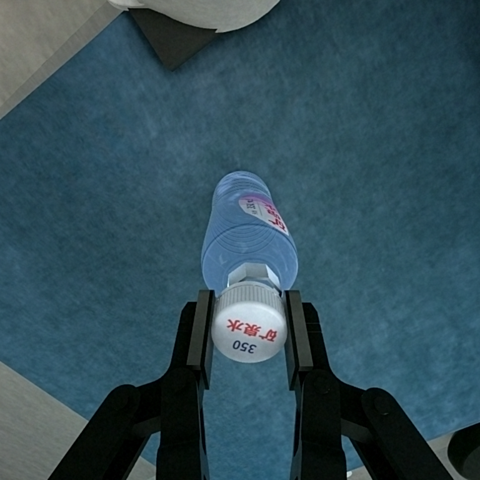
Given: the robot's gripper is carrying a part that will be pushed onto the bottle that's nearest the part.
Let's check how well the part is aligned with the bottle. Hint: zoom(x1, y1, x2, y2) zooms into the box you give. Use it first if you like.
zoom(220, 250, 330, 360)
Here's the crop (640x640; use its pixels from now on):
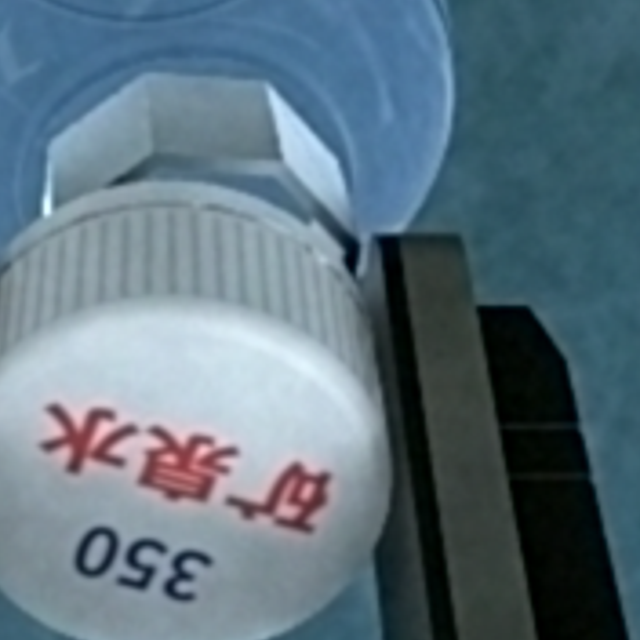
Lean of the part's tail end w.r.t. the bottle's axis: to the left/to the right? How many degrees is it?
left, 3 degrees
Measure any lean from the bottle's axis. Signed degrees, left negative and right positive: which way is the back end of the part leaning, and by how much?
-3°
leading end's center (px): [168, 353]
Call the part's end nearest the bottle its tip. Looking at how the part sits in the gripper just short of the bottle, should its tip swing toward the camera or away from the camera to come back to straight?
Its tip should swing 2° toward the camera.
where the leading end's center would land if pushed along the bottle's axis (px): [165, 324]
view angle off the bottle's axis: 36 degrees
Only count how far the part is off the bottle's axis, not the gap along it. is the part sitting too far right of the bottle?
no
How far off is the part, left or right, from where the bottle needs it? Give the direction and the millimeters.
3 mm left
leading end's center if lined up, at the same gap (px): [202, 318]
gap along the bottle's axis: 0.4 cm
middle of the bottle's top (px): [198, 289]
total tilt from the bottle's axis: 3 degrees
